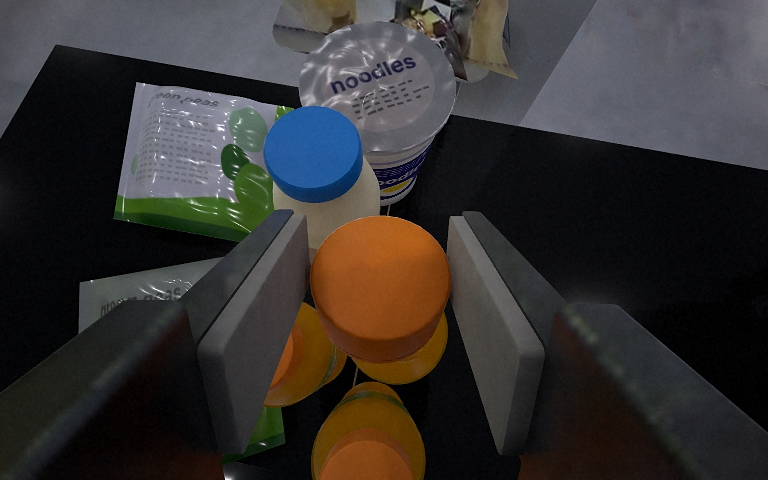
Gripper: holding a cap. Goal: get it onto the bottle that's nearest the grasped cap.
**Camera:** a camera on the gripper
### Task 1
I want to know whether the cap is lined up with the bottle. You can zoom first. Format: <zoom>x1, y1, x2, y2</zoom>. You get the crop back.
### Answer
<zoom>290, 200, 480, 390</zoom>
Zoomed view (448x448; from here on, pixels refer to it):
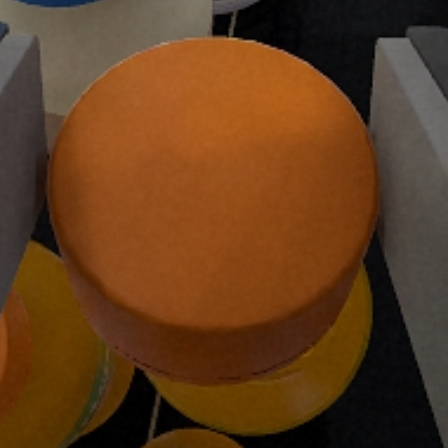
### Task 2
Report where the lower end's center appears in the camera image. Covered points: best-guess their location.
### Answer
(211, 239)
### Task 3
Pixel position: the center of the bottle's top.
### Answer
(263, 287)
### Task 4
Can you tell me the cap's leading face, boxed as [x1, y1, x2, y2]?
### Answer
[67, 115, 355, 387]
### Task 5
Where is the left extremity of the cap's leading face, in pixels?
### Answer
(66, 238)
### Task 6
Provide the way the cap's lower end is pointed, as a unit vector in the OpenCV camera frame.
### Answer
[-0.03, 0.53, 0.84]
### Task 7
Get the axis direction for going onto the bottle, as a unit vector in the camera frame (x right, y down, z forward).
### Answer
[-0.02, 0.30, 0.95]
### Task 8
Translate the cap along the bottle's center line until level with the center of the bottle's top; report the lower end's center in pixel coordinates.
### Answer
(208, 273)
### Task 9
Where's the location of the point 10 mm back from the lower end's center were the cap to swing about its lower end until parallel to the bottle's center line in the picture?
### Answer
(212, 225)
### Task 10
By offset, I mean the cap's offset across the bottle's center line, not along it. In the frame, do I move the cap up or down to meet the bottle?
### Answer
down
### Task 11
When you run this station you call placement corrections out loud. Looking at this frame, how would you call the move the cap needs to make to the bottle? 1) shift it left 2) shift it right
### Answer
2
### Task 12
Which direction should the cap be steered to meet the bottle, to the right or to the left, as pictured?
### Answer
It should be steered to the right.
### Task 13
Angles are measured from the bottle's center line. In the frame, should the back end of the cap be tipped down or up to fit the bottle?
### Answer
down
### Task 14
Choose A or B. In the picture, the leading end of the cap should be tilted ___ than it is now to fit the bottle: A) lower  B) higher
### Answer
B
